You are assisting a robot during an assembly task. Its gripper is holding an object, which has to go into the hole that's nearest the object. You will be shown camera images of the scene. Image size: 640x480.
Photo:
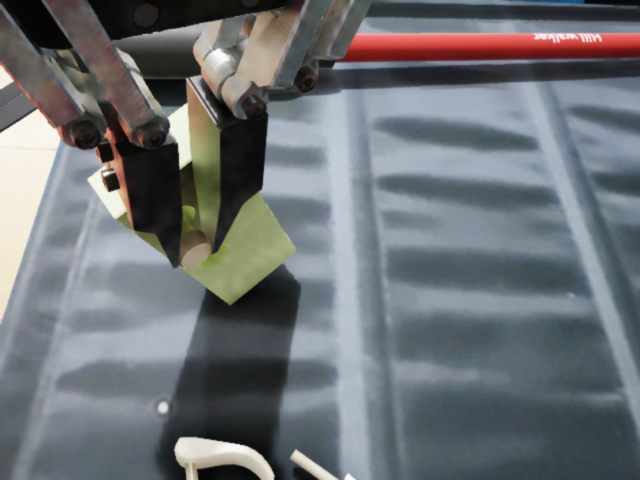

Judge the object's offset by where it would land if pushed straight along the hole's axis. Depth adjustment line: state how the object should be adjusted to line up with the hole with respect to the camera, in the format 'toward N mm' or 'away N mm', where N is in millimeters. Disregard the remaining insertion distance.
toward 3 mm

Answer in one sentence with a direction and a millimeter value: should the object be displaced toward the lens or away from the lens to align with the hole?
It should be displaced 3 mm toward the lens.
